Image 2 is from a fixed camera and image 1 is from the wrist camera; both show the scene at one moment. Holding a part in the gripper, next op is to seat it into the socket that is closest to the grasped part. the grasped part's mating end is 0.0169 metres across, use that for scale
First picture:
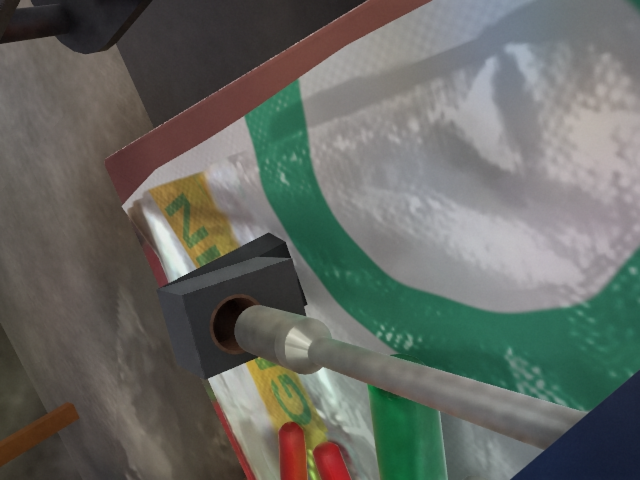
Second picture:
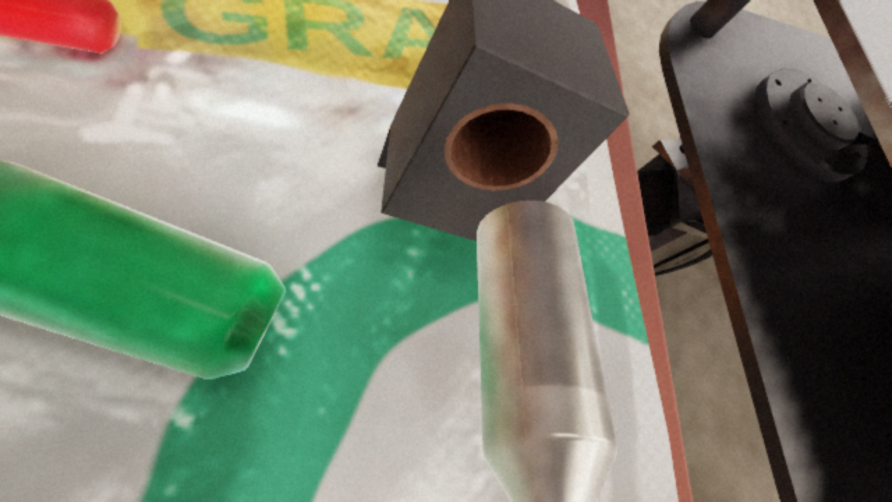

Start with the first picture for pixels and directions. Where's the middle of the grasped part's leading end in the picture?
[256, 328]
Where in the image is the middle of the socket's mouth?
[238, 324]
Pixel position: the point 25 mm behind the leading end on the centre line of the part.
[290, 340]
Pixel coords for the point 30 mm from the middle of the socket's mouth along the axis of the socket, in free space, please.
[274, 334]
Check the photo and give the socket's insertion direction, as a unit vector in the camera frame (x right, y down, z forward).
[-0.52, 0.01, 0.85]
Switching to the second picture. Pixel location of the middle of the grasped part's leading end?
[524, 231]
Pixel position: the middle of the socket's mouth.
[500, 151]
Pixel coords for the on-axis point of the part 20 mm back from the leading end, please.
[536, 336]
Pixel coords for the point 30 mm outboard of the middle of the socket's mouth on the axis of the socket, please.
[512, 275]
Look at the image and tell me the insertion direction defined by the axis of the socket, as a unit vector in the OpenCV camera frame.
[0.00, -0.81, 0.58]
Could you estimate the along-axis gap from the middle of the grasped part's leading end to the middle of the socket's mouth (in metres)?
0.022 m
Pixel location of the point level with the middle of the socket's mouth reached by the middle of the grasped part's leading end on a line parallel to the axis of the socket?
[514, 146]
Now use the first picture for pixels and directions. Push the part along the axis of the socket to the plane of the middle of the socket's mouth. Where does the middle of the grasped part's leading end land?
[231, 321]
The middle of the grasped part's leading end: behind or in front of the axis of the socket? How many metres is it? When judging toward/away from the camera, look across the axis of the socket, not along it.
In front, 0.003 m
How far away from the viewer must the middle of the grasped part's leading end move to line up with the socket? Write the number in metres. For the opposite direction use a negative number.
0.003
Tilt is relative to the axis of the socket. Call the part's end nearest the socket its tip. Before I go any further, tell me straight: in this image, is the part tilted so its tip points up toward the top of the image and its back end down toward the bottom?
Yes
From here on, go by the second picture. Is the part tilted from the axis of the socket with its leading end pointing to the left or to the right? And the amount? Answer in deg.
0 deg
